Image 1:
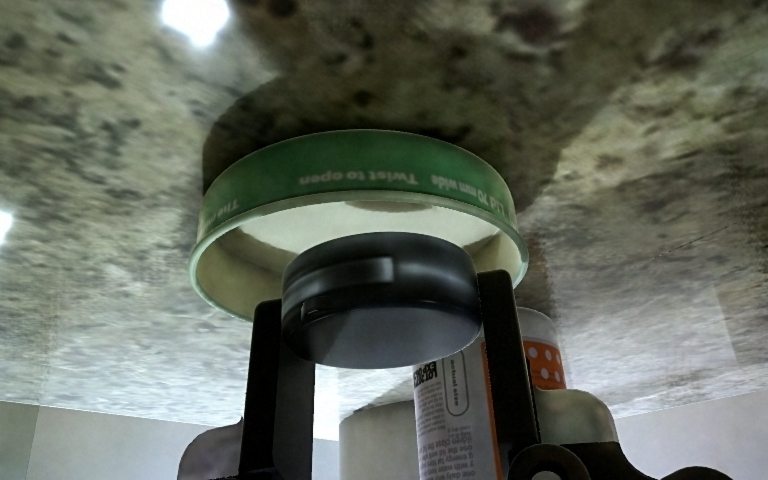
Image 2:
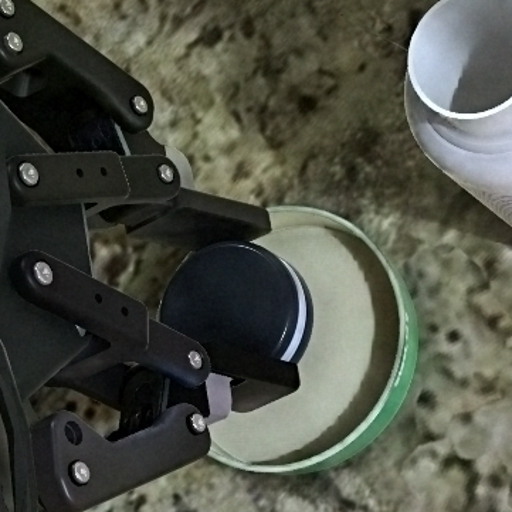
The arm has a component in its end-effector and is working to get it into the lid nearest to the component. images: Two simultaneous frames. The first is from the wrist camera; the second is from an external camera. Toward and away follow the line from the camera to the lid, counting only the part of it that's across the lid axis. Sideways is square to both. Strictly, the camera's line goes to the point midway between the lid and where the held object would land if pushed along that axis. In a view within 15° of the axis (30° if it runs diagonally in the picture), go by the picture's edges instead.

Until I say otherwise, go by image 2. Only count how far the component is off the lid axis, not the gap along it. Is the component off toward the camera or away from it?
away
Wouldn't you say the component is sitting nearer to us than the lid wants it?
No
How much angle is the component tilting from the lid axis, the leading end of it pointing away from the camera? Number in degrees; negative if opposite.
-1
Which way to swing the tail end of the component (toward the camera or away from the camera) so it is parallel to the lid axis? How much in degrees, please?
toward, 1°
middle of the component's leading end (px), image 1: (378, 276)
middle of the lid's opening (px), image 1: (360, 282)
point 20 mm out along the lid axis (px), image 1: (363, 371)
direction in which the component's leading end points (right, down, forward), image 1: [-0.06, -0.88, 0.47]
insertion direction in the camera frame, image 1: [-0.05, -0.89, 0.45]
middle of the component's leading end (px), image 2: (245, 323)
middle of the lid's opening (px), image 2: (274, 336)
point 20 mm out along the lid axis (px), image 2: (244, 321)
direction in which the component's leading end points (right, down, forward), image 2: [0.51, 0.23, 0.83]
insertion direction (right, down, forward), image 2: [0.49, 0.22, 0.84]
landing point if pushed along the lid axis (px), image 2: (249, 324)
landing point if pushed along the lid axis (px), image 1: (378, 267)
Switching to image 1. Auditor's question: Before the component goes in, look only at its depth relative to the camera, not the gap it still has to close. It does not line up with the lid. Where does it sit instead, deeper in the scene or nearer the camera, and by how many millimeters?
Nearer the camera, 7.5 mm
